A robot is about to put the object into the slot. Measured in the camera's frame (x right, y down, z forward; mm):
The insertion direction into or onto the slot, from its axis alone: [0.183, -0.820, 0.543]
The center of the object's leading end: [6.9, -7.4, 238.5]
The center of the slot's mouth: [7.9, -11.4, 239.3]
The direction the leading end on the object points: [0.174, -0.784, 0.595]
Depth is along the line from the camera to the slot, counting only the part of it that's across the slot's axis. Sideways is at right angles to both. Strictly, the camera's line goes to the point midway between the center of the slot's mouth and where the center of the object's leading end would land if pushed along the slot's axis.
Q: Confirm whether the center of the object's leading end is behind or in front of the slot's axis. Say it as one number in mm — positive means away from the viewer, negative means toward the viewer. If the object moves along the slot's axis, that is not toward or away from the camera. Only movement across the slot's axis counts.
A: +1.6
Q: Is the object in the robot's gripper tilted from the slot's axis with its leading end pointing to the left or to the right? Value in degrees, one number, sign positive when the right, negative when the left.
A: 0
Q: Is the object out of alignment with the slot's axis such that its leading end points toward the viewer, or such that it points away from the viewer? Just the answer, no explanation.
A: away
